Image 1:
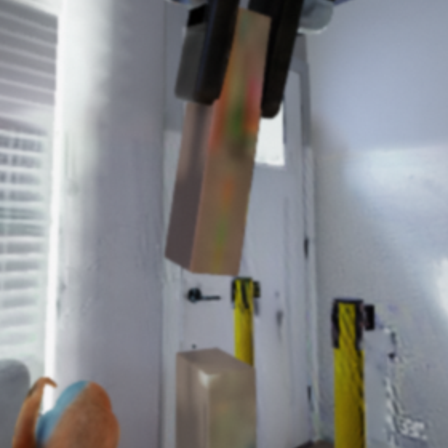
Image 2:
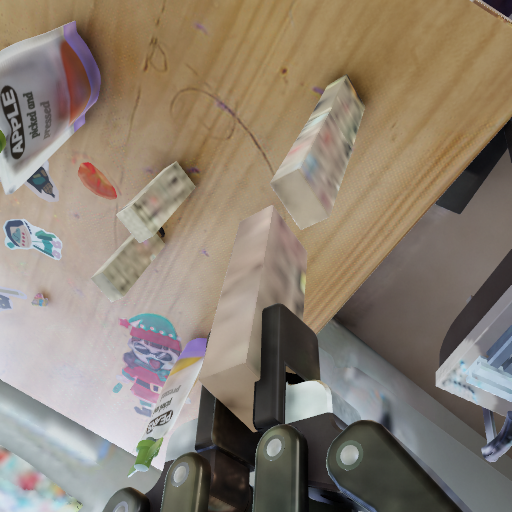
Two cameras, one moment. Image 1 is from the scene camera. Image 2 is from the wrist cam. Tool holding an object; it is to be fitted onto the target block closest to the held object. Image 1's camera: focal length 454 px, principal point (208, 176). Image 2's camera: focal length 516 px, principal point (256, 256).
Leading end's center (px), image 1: (198, 266)
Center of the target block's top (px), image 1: (213, 359)
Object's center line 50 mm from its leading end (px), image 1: (222, 104)
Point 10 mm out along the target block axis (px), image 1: (213, 324)
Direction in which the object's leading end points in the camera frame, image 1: [-0.15, 0.99, -0.05]
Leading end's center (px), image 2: (274, 237)
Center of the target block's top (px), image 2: (299, 200)
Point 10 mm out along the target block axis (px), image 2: (294, 212)
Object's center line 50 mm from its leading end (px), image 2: (259, 330)
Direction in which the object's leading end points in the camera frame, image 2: [0.12, -0.59, 0.80]
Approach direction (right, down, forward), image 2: [0.27, -0.55, 0.79]
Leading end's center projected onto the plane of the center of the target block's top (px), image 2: (290, 203)
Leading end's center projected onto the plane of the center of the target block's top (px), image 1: (199, 360)
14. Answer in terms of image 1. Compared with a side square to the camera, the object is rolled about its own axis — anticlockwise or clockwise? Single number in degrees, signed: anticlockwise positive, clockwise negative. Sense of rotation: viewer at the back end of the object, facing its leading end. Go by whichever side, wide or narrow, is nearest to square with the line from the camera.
23
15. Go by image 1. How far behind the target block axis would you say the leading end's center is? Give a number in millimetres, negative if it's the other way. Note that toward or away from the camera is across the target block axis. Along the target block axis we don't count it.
-1.2
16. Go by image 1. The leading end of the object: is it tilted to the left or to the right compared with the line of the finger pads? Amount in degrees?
Left, 1°
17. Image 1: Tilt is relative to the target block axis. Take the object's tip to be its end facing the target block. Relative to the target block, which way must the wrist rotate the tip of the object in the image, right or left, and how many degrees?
Right, 9 degrees
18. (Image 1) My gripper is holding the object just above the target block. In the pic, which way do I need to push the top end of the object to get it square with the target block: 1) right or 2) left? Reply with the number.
2
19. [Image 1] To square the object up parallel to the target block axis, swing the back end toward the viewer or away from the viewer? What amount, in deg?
Away, 4°
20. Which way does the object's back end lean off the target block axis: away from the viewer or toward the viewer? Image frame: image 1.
Toward
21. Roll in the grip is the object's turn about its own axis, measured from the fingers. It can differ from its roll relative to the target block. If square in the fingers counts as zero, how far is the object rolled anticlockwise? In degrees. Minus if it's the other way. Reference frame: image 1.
-1
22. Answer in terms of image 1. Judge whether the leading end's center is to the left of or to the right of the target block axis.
Left
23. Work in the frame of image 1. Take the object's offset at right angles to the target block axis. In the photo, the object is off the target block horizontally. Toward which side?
The left side
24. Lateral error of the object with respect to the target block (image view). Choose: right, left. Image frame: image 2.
Left
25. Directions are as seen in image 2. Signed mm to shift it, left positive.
-3.0 mm
